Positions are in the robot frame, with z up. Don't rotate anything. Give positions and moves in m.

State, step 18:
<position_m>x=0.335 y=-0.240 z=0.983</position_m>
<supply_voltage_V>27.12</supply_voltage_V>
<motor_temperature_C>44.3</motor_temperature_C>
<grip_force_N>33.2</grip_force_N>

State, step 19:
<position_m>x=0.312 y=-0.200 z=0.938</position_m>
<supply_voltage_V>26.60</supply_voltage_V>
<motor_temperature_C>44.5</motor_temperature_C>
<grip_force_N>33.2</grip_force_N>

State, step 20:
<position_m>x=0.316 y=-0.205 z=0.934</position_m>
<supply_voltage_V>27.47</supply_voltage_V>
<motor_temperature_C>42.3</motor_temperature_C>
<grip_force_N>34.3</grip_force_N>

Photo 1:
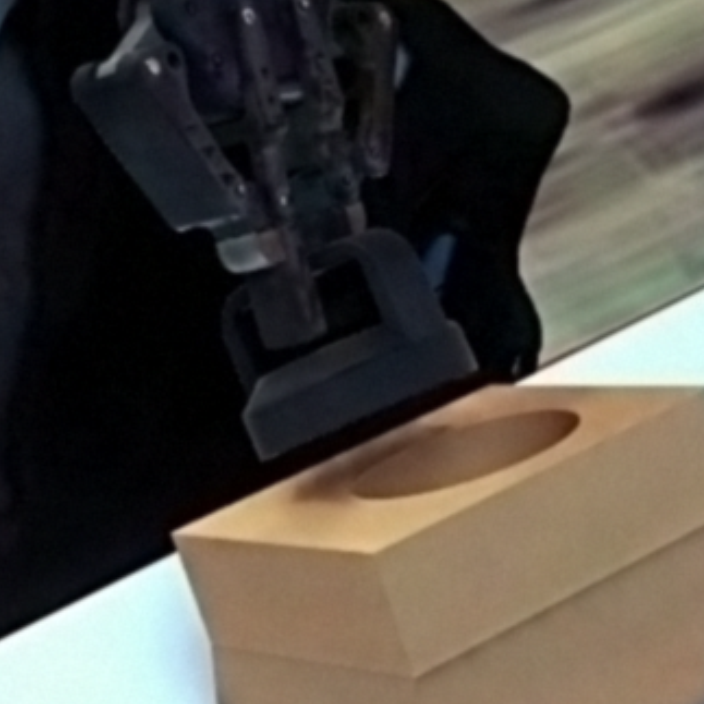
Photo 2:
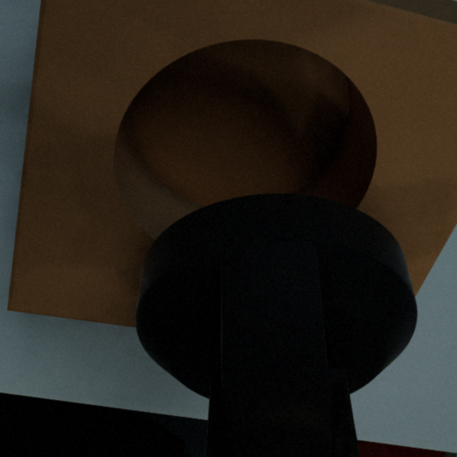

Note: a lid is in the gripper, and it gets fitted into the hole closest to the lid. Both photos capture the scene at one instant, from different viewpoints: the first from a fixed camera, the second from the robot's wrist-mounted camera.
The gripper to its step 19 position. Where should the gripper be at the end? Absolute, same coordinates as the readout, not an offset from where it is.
x=0.312 y=-0.200 z=0.938
